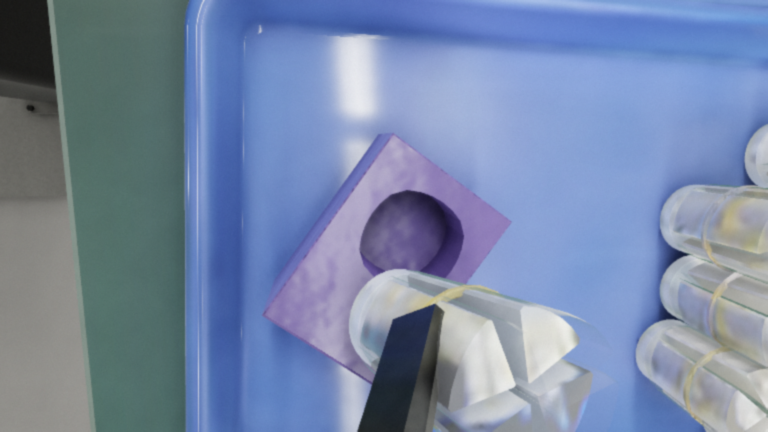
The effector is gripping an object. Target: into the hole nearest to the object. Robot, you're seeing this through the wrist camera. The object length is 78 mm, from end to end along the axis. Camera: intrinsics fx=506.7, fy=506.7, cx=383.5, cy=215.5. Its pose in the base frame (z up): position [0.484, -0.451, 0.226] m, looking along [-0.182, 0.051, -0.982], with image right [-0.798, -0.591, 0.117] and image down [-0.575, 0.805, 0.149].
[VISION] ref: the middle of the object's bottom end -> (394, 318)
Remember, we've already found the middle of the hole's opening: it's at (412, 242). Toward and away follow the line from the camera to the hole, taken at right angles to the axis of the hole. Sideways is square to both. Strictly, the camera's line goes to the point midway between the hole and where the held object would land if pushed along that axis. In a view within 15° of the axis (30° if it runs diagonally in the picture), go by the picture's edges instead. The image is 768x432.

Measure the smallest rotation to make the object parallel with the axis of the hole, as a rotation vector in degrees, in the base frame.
[-15, 14, 0]

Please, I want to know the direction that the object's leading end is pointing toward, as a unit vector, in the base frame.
[0.24, 0.25, -0.94]

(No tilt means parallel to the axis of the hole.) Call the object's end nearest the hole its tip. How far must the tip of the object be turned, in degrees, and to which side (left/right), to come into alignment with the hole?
19 degrees, right

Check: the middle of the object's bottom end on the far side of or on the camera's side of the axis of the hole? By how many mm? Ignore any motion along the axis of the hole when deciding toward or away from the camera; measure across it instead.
Far side, 15 mm

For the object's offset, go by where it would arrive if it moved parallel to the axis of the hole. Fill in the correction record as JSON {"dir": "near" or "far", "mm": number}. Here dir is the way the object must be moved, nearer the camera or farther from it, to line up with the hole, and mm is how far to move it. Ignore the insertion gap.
{"dir": "near", "mm": 15}

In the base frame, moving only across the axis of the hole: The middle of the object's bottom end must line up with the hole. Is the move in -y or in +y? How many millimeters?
-y, 25 mm

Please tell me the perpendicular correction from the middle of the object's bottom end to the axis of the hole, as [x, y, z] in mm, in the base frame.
[5.5, -24.7, 0.0]
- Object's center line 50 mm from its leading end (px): (479, 365)
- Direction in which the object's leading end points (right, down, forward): [-0.45, -0.08, 0.89]
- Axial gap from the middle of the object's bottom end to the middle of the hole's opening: 22 mm
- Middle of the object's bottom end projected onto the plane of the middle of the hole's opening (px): (386, 299)
